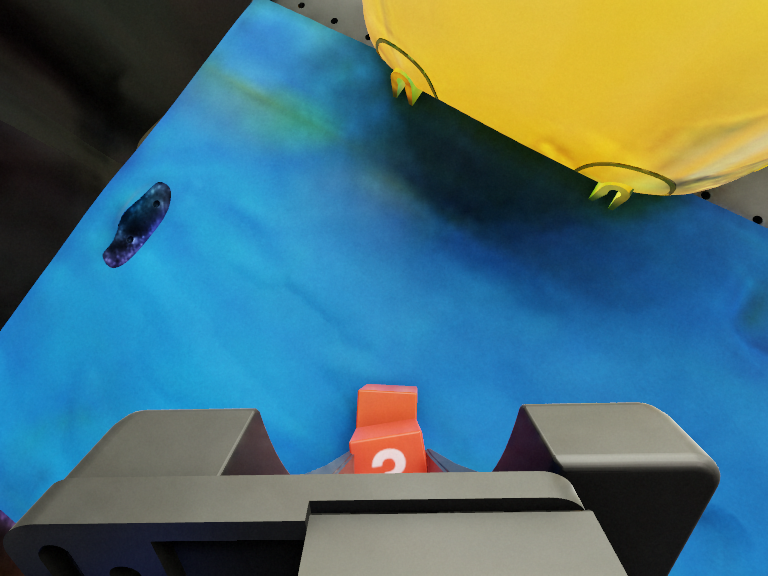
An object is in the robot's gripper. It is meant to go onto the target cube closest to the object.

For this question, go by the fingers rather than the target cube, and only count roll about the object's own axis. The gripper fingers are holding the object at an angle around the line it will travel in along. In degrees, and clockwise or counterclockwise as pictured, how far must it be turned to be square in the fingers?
7.9 degrees, clockwise

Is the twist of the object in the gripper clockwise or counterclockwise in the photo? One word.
counterclockwise

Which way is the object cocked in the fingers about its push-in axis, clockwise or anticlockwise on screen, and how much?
anticlockwise, 7.9°

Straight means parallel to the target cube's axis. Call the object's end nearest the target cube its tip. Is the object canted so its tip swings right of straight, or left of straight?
Left

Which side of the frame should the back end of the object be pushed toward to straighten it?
Left

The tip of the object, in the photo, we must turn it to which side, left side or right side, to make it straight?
right

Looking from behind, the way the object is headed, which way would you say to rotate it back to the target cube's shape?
Clockwise.

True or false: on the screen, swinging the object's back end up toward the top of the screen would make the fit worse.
True

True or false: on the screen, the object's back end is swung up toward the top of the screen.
True

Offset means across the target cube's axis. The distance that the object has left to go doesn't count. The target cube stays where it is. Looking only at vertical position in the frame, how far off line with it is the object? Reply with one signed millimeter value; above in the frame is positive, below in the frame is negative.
-14.3 mm

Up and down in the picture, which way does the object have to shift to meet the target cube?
Up

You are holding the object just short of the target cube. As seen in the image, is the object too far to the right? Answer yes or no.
Yes
